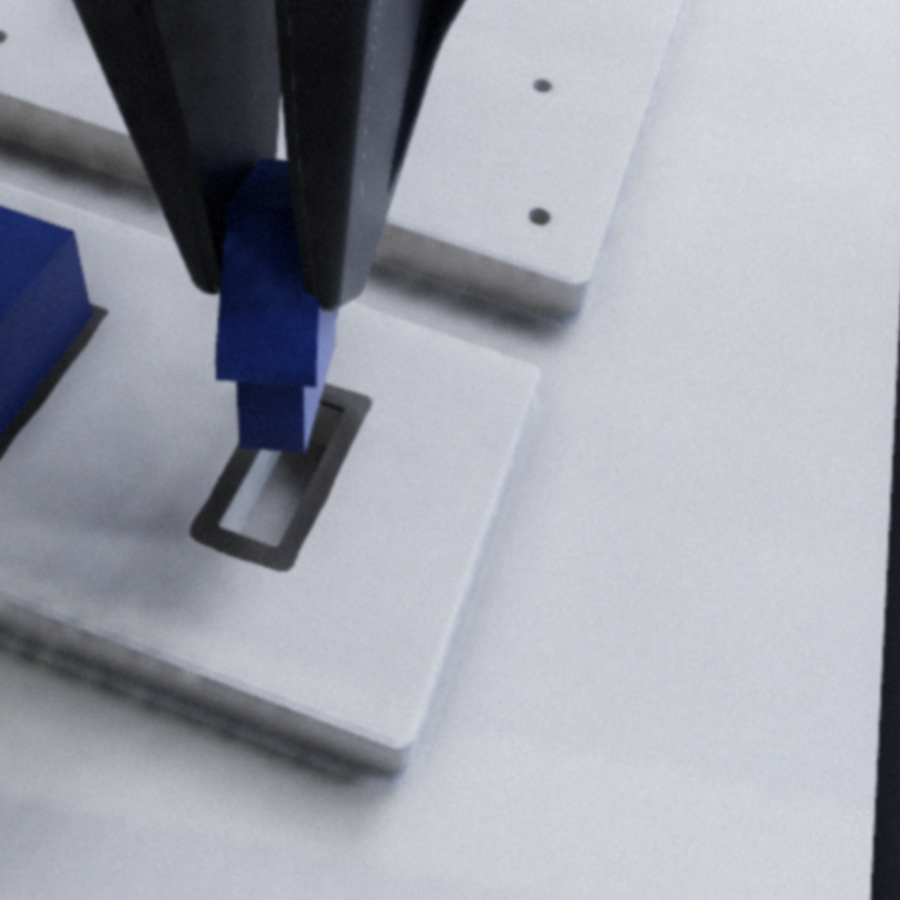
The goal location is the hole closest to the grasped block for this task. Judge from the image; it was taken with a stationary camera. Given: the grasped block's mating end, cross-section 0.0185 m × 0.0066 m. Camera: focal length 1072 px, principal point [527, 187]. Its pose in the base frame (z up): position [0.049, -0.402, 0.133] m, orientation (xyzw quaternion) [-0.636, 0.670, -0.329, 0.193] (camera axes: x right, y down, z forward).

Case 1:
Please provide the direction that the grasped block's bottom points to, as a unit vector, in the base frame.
[-0.32, -0.03, -0.95]
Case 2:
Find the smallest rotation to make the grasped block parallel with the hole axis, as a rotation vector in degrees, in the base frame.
[2, -19, 0]
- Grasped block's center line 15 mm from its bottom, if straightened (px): [291, 308]
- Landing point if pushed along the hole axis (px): [290, 461]
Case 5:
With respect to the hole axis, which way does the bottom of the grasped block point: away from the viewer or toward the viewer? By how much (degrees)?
Toward, 19°
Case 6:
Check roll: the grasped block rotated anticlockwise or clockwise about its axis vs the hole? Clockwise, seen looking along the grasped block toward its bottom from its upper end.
Anticlockwise
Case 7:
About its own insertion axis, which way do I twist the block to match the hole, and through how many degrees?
Clockwise, through 14 degrees.
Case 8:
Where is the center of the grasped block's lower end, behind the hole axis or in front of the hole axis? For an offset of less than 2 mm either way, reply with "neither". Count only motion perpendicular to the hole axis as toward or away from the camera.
neither
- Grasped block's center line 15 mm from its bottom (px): [288, 275]
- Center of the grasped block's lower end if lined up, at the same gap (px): [284, 395]
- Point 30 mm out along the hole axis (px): [284, 310]
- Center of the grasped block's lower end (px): [290, 392]
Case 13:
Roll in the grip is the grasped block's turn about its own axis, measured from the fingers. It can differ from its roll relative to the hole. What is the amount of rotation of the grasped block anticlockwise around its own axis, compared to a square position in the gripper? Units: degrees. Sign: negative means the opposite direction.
6
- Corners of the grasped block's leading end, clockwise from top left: [278, 339], [335, 344], [304, 452], [239, 448]
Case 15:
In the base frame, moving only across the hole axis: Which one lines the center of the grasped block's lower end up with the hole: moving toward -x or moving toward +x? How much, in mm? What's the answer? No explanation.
-x, 0.4 mm
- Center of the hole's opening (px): [284, 464]
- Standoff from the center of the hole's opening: 14.8 mm
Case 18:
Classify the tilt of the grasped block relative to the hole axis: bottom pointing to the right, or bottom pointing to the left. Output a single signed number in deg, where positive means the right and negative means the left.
1
